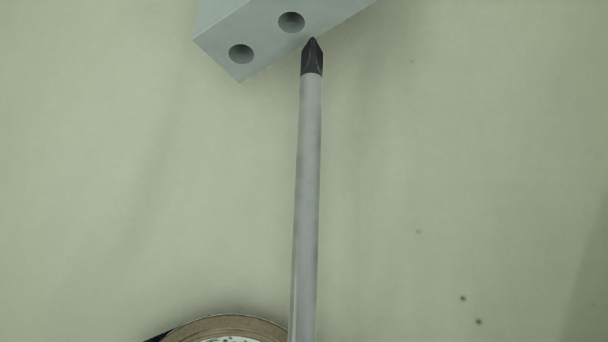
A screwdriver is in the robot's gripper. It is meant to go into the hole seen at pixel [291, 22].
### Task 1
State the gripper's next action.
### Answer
Swing the screwdriver's rear end 11 degrees towards the camera, pivoting on its leading end. Shift the screwdriver 5 mm left and 2 mm towards the camera. Then slide it straight in.
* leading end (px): (312, 38)
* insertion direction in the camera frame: [0.04, -0.74, 0.67]
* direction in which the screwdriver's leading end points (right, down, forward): [0.04, -0.86, 0.52]
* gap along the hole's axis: 2 mm
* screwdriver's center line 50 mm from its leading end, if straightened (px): (302, 214)
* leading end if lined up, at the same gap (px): (290, 27)
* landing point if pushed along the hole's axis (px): (312, 33)
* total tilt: 11 degrees
